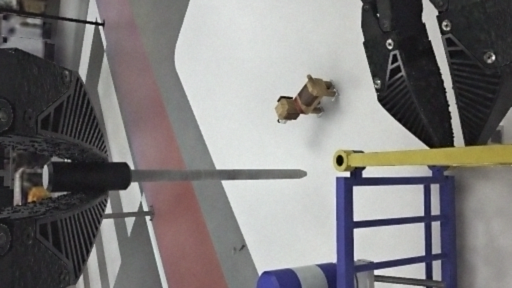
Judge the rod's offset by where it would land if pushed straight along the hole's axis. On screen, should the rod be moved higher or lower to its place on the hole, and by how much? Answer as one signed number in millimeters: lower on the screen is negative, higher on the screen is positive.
+8.2 mm
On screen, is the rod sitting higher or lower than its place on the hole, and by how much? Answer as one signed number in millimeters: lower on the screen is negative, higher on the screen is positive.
-8.2 mm
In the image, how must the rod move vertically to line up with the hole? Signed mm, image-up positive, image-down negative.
+8.2 mm
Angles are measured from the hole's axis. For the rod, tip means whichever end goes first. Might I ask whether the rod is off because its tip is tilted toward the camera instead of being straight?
No
